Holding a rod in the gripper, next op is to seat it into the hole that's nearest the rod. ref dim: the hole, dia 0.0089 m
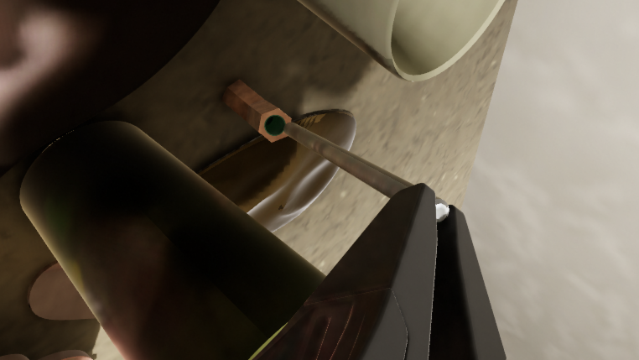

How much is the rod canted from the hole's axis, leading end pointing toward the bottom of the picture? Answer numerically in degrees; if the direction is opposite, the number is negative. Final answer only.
1
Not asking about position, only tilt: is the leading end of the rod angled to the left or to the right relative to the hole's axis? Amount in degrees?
1 degree left
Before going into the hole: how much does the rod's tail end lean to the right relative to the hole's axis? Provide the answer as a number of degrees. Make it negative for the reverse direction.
1
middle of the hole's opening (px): [275, 125]
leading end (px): [290, 128]
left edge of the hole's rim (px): [265, 126]
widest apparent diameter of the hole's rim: 20 px
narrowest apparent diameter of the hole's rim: 19 px
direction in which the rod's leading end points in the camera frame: [-0.44, -0.15, 0.89]
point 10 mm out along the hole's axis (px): [279, 128]
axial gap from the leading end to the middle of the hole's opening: 13.2 mm
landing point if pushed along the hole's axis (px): [283, 124]
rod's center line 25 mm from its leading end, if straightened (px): [304, 139]
